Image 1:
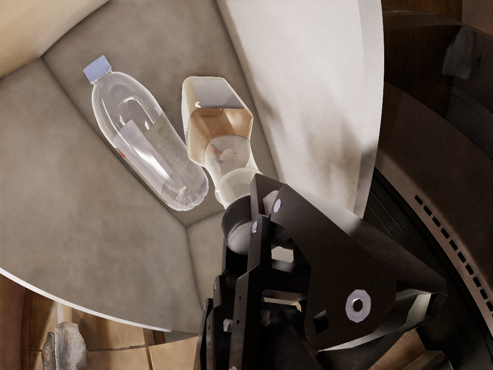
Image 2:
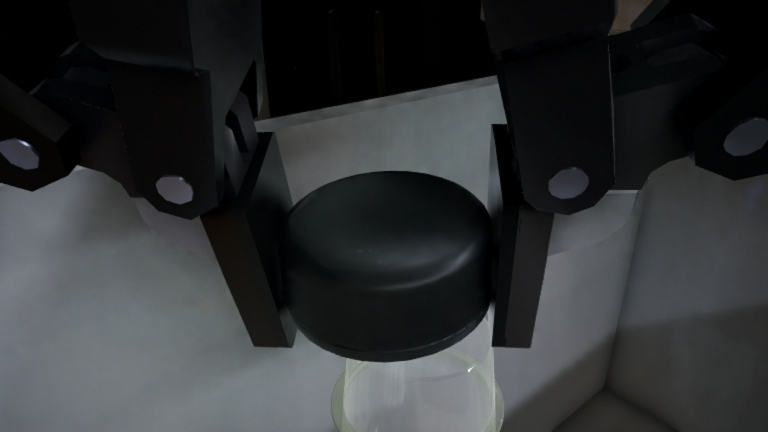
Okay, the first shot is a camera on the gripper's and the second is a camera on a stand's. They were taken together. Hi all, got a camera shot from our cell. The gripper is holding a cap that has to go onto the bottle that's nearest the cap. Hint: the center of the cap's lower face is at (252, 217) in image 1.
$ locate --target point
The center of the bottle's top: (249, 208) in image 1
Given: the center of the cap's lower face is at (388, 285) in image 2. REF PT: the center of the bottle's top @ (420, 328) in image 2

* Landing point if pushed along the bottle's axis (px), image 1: (246, 201)
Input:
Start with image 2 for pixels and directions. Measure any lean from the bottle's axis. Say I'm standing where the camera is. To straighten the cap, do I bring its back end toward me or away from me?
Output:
Away
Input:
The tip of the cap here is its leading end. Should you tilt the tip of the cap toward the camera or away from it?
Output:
toward
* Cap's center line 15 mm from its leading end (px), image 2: (383, 221)
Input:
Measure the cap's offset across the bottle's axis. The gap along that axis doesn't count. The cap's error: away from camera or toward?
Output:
Toward the camera.
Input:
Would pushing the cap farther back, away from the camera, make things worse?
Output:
No
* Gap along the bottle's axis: 14.1 mm
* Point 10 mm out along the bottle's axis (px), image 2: (421, 289)
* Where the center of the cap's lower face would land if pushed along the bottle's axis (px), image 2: (389, 343)
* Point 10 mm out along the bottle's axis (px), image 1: (253, 219)
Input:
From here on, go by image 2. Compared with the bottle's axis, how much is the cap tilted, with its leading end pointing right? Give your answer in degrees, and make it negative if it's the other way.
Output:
3
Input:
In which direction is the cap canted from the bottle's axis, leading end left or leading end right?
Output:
Right
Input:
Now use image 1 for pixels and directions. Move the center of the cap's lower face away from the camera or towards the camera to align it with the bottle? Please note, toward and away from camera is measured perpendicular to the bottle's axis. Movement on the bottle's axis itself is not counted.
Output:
Away
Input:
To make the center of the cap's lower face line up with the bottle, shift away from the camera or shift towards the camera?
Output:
Away
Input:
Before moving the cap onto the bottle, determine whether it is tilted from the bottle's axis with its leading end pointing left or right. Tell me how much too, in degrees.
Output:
Right, 4 degrees
